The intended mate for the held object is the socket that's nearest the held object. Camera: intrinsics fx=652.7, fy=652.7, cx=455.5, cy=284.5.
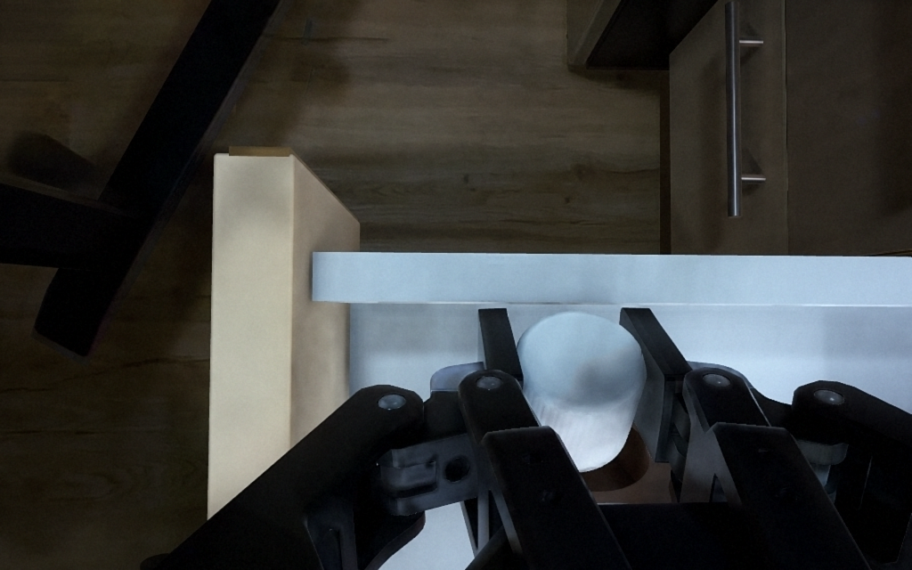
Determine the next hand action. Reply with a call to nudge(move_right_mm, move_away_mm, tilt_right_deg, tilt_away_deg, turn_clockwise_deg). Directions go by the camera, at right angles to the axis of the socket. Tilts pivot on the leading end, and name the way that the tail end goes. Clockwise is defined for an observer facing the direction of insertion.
nudge(5.6, 0.5, -3, 18, 0)
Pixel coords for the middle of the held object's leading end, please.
(566, 416)
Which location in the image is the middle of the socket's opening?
(585, 446)
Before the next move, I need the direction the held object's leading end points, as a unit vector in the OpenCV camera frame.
[0.00, 0.73, 0.68]
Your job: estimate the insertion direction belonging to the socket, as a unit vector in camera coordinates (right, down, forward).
[-0.01, 0.91, 0.41]
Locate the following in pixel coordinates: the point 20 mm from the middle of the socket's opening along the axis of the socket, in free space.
(593, 379)
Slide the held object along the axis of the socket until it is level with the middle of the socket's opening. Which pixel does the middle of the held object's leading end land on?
(563, 444)
